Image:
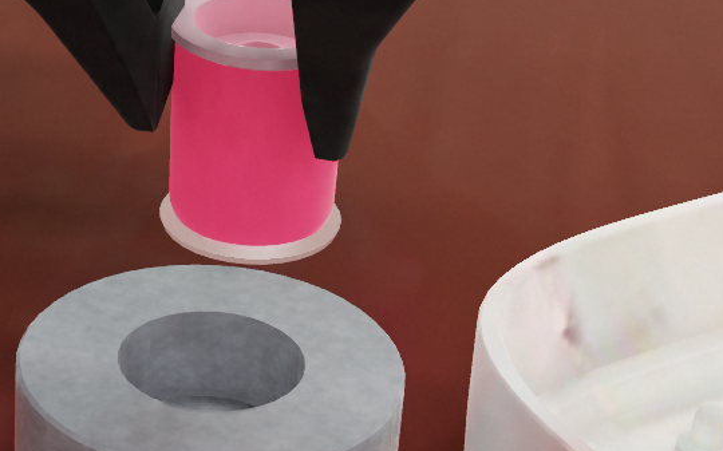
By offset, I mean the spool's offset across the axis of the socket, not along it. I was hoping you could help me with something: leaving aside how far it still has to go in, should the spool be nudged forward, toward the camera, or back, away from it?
back
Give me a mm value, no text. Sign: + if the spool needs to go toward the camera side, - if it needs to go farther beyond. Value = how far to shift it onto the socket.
-1
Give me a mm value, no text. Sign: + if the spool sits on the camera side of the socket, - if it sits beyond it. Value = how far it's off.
1
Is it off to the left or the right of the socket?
right
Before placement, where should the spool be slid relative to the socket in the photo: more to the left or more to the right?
It should be slid more to the left.
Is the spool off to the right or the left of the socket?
It's off to the right.
